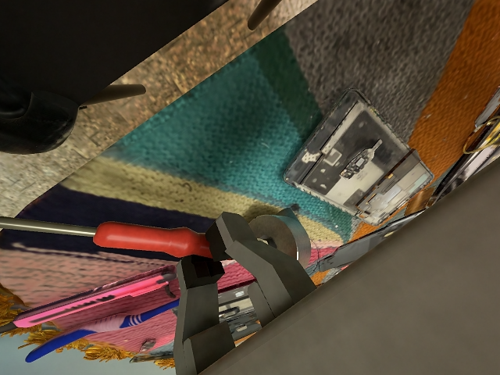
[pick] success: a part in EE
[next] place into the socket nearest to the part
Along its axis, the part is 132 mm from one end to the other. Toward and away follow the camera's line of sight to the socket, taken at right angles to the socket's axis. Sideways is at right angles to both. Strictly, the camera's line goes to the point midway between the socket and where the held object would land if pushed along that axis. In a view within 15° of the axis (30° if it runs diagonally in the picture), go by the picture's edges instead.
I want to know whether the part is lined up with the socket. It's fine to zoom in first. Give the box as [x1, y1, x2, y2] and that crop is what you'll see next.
[210, 210, 310, 310]
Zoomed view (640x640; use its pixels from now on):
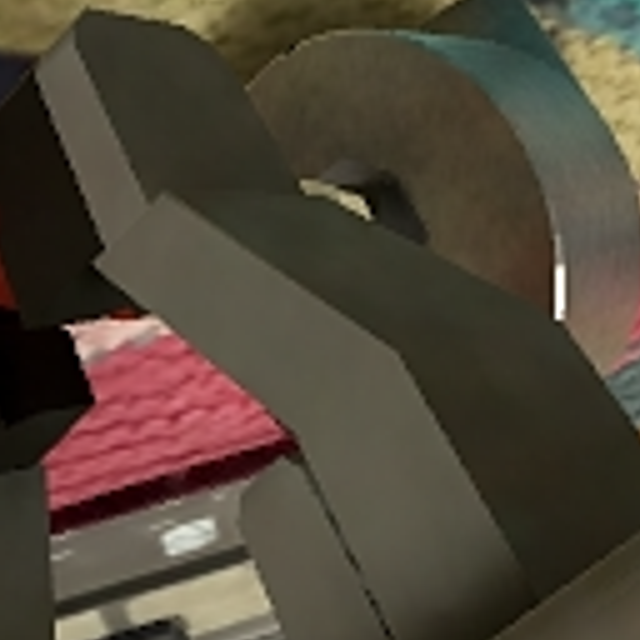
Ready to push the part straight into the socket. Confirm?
Not yet. Swing the part's rear end 10.3° toward the bottom of the picture and 2.2° nearer to the camera, pivoting on its leading end. Then guide it straight in.
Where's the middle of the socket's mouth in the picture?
(357, 242)
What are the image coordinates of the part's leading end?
(329, 257)
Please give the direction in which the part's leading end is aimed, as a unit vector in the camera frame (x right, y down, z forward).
[0.67, 0.33, 0.67]
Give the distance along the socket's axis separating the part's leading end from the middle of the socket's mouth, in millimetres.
6
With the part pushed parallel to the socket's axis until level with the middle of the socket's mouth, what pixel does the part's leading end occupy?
(357, 251)
